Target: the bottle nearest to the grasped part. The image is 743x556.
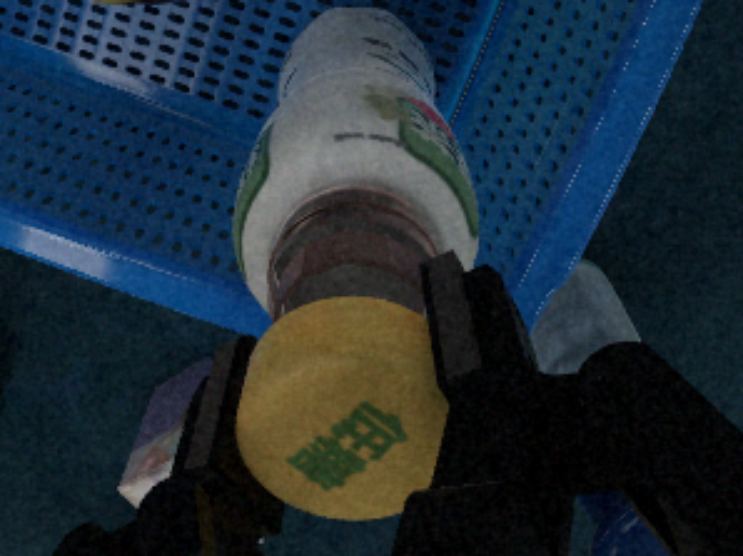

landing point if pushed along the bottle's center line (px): [355, 334]
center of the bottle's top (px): [354, 332]
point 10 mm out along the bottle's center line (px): [354, 359]
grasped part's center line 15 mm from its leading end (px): [350, 440]
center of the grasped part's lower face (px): [354, 386]

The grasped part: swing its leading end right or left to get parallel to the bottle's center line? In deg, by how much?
left, 2°

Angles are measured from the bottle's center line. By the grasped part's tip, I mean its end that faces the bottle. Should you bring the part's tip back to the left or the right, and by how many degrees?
The left, 2°
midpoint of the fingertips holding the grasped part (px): [354, 348]
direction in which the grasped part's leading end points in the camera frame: [0.10, -0.43, 0.90]
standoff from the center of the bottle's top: 18.4 mm

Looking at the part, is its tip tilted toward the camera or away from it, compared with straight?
toward

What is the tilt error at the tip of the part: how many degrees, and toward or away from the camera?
3° toward the camera
